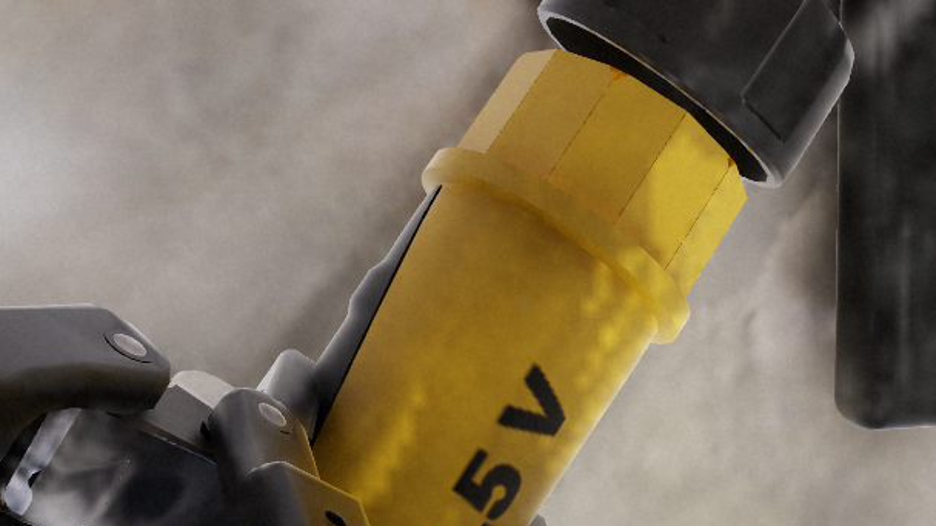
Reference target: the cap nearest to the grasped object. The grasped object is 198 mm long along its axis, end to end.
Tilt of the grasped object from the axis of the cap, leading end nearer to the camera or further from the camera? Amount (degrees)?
15° further
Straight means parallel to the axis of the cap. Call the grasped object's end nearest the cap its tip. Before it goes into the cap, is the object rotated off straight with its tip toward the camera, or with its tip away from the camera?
It's rotated with its tip away from the camera.
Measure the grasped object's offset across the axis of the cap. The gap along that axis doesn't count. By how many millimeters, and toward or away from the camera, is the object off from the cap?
3.8 mm toward the camera.
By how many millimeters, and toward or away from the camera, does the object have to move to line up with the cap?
3.8 mm away from the camera.
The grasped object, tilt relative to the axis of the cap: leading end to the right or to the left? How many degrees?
3° left
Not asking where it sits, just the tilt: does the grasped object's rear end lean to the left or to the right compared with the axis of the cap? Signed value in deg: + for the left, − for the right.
-3
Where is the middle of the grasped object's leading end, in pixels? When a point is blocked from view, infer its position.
[626, 136]
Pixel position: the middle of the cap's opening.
[654, 101]
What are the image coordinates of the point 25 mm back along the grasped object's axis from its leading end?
[548, 255]
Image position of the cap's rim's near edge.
[669, 82]
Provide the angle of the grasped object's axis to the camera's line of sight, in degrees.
69
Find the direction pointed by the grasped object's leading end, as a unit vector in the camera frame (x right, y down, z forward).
[0.55, -0.82, 0.19]
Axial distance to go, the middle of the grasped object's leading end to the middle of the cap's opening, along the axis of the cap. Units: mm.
8.2 mm
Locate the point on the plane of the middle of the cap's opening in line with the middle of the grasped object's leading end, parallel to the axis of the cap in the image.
[655, 97]
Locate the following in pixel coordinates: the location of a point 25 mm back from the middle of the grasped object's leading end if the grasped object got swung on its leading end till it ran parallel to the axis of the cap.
[539, 254]
